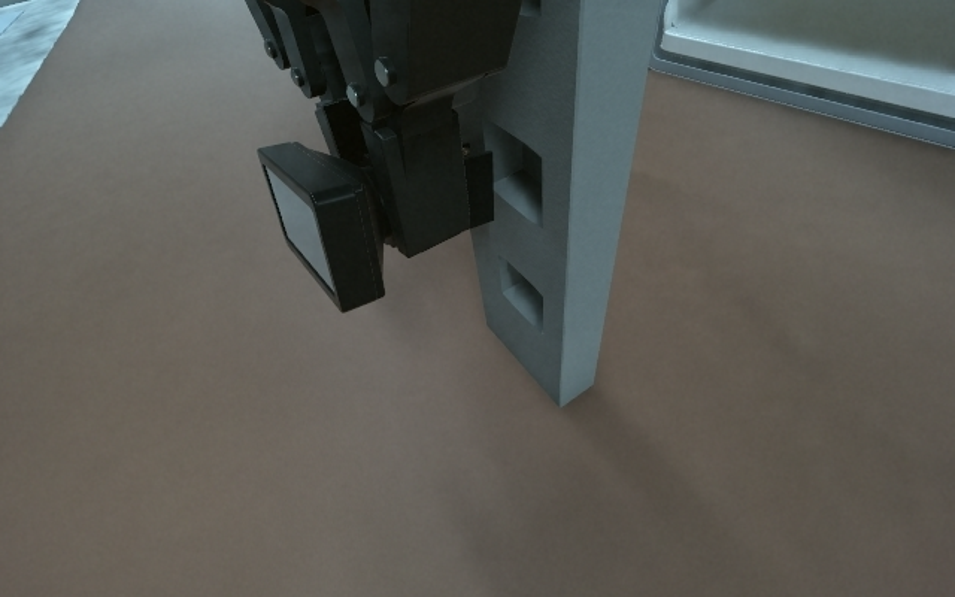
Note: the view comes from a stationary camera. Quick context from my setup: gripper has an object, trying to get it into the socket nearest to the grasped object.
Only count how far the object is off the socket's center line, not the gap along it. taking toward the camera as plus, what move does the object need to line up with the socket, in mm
+17.7 mm
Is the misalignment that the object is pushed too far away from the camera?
Yes
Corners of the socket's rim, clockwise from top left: (481, 114), (542, 154), (542, 231), (489, 188)
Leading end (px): (470, 176)
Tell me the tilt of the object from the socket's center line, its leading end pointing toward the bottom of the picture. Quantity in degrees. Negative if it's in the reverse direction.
9
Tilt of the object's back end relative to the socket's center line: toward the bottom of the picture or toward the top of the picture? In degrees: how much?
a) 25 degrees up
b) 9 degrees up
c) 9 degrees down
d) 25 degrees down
b
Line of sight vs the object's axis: 58 degrees
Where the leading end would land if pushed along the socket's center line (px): (484, 169)
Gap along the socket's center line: 5.7 mm
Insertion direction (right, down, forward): [0.83, -0.49, 0.27]
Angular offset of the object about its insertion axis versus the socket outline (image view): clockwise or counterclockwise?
counterclockwise
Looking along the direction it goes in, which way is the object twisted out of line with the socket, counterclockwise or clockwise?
It's twisted 11° counterclockwise out of line.
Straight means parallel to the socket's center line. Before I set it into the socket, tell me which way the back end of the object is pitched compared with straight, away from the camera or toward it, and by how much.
Toward the camera by 10°
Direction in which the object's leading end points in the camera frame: [0.81, -0.36, 0.46]
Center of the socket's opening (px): (512, 173)
